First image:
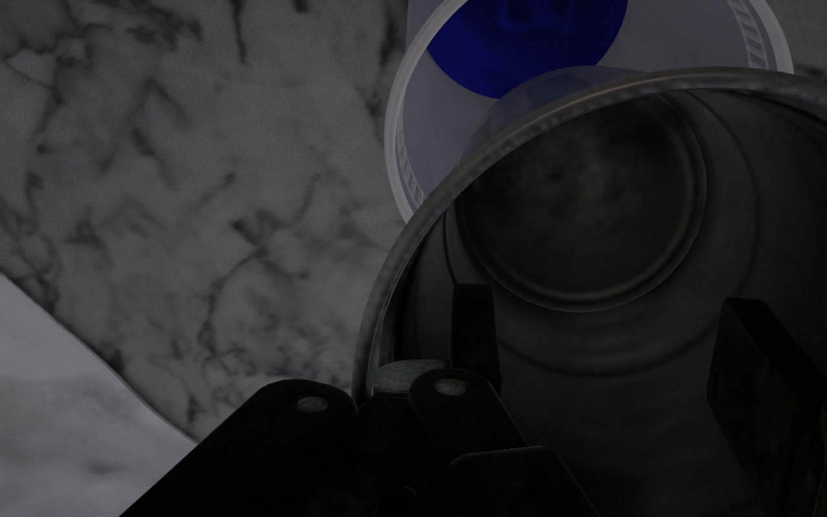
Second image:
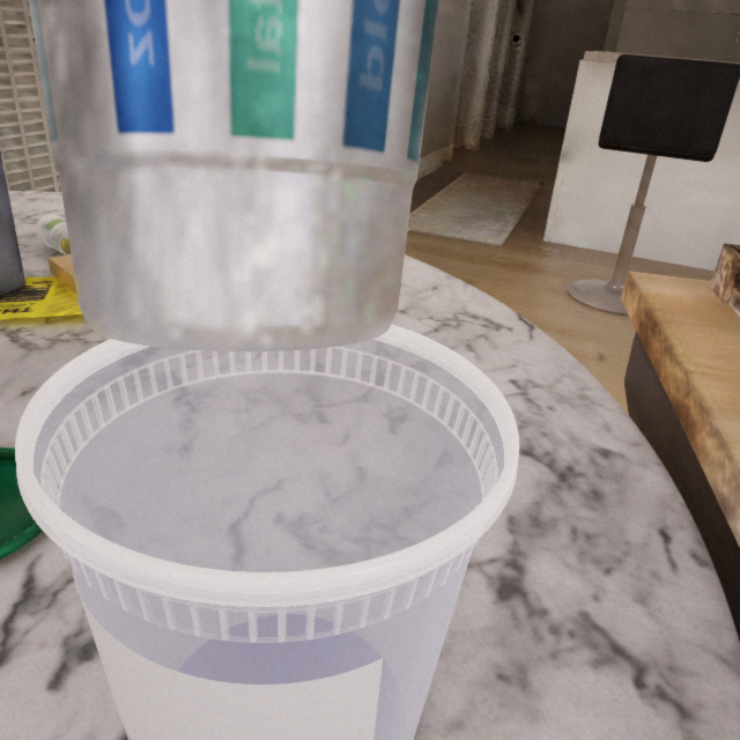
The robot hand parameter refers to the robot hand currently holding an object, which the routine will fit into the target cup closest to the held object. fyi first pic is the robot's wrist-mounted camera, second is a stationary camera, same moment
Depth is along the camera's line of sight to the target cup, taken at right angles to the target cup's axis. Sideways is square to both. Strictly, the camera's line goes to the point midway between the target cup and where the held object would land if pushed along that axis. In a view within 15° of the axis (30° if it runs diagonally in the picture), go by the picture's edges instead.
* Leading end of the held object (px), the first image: (581, 193)
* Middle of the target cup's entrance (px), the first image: (591, 144)
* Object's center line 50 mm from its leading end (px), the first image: (611, 254)
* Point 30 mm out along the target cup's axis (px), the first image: (617, 196)
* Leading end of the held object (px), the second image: (246, 326)
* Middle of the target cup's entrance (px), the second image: (282, 401)
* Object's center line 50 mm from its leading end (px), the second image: (243, 89)
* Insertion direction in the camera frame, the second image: [-0.07, 0.88, 0.48]
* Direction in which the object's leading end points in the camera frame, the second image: [-0.03, 0.97, 0.23]
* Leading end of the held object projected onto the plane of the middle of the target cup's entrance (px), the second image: (248, 404)
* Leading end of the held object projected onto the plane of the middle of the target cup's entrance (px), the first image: (566, 158)
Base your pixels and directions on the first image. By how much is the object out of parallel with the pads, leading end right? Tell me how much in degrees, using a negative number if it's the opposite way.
1
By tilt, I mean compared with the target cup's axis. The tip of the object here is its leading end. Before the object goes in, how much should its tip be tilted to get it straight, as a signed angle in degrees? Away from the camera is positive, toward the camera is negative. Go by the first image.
-15°
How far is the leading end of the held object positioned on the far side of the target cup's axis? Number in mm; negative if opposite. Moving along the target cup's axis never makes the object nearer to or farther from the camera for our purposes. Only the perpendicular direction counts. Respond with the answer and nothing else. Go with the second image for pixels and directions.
-1.1
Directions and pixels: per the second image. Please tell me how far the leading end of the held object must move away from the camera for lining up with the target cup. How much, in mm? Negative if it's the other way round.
1.1
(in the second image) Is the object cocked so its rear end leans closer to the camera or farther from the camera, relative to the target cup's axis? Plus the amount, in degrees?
Farther, 15°
